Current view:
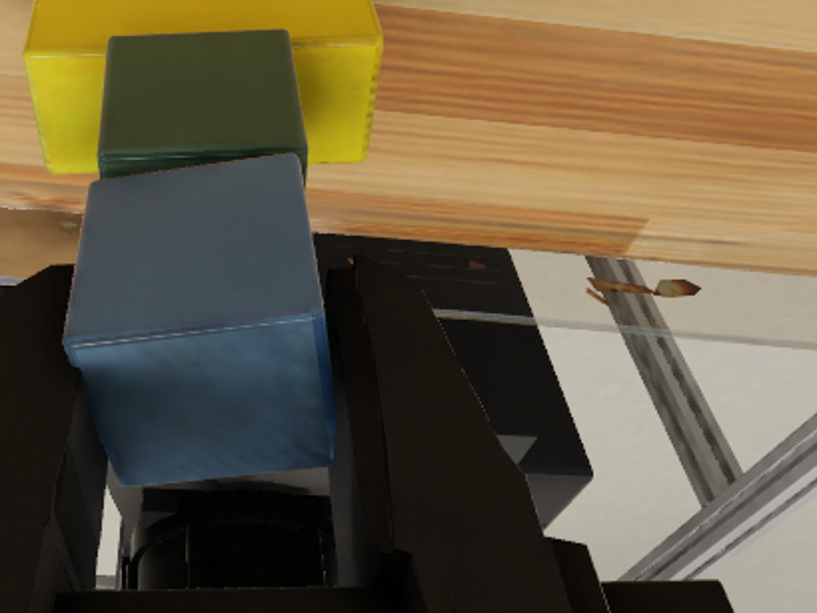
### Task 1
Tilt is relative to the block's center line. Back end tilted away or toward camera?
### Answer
toward

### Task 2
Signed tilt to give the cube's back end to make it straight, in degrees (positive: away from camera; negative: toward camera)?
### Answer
+6°

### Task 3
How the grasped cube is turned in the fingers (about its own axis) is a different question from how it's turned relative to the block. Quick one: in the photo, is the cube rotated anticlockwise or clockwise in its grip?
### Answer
It's rotated anticlockwise in its grip.

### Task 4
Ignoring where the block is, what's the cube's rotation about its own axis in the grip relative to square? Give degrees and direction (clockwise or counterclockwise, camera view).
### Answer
7° counterclockwise

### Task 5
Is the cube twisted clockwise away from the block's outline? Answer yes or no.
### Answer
No

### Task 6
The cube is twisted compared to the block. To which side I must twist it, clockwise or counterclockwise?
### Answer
Clockwise
